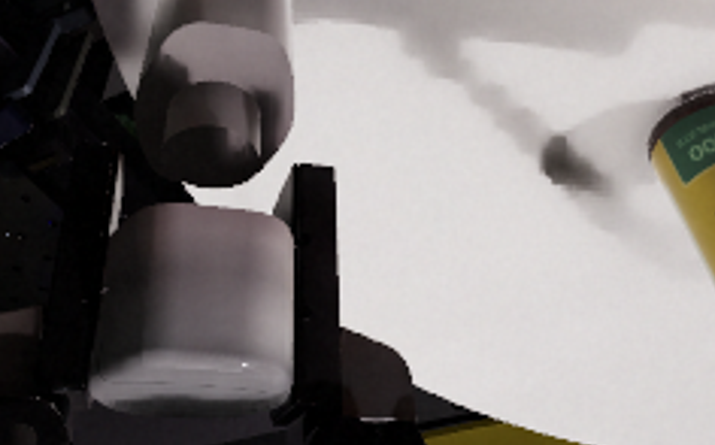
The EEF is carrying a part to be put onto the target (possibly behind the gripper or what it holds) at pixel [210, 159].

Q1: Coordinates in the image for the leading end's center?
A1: (199, 255)
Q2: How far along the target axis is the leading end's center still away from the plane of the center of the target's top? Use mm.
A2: 19.0 mm
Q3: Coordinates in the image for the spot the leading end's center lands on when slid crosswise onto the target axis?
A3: (202, 249)
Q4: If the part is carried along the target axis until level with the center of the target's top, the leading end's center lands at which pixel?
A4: (207, 166)
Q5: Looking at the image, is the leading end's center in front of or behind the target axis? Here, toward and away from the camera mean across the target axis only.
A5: Behind
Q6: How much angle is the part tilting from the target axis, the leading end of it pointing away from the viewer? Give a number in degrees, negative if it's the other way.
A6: -15
